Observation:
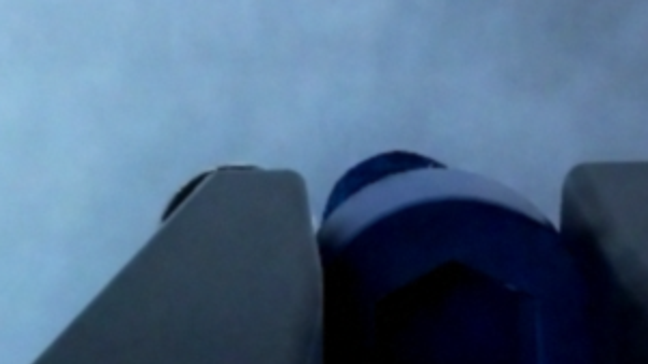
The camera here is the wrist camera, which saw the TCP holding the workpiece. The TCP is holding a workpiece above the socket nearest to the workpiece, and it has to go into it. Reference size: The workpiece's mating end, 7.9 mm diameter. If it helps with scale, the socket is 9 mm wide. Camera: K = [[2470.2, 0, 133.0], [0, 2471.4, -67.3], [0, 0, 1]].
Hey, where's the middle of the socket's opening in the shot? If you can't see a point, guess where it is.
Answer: (237, 244)
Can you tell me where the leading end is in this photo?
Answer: (397, 226)
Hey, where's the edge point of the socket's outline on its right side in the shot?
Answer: (316, 244)
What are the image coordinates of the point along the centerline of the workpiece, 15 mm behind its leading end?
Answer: (424, 285)
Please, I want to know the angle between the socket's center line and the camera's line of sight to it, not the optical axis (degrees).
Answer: 10
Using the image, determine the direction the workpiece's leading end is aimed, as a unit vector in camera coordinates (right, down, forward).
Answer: [0.02, -0.06, 1.00]
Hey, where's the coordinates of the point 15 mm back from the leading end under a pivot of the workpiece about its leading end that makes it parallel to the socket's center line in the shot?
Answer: (430, 283)
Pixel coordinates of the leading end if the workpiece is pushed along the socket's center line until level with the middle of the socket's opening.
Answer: (372, 183)
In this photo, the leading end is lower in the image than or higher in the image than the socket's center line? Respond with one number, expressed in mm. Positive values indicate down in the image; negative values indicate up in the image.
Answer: -3.5
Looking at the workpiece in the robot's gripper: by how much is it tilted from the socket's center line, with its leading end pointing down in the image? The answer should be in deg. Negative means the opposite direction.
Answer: 0
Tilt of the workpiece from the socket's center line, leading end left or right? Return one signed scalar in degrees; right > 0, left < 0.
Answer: 1
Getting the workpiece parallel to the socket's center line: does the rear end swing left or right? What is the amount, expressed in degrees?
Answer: 1° right
